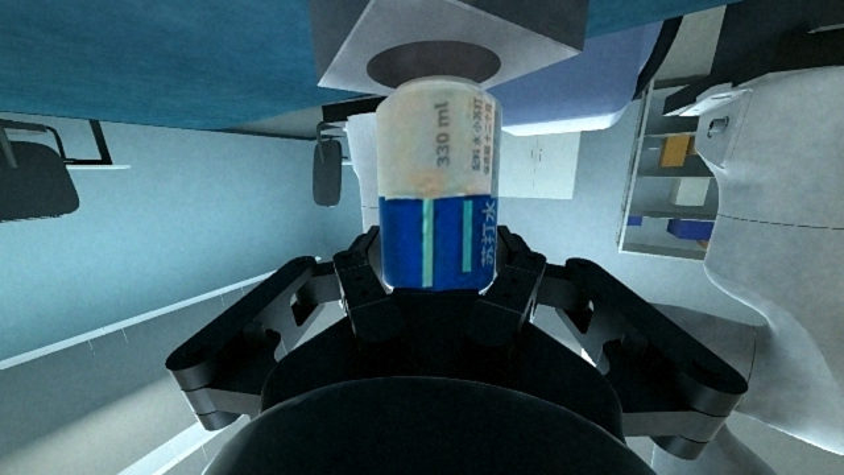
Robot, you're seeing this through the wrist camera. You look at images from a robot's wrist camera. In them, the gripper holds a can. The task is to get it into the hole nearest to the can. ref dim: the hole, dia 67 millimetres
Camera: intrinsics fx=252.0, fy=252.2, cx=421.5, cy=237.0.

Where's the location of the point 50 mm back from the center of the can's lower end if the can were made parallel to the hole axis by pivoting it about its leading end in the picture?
(438, 191)
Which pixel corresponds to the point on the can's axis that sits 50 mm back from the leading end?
(437, 191)
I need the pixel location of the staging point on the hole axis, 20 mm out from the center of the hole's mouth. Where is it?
(433, 115)
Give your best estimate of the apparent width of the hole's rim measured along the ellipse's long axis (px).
135 px
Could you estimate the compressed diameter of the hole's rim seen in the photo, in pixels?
52 px
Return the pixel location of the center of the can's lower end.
(438, 95)
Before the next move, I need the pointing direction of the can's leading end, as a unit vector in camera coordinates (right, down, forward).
[0.00, -0.99, -0.17]
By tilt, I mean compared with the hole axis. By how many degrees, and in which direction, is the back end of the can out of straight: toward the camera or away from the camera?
5°, toward the camera
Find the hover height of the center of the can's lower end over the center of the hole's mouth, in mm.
10.3 mm
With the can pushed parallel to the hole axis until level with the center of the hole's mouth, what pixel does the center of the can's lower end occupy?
(438, 73)
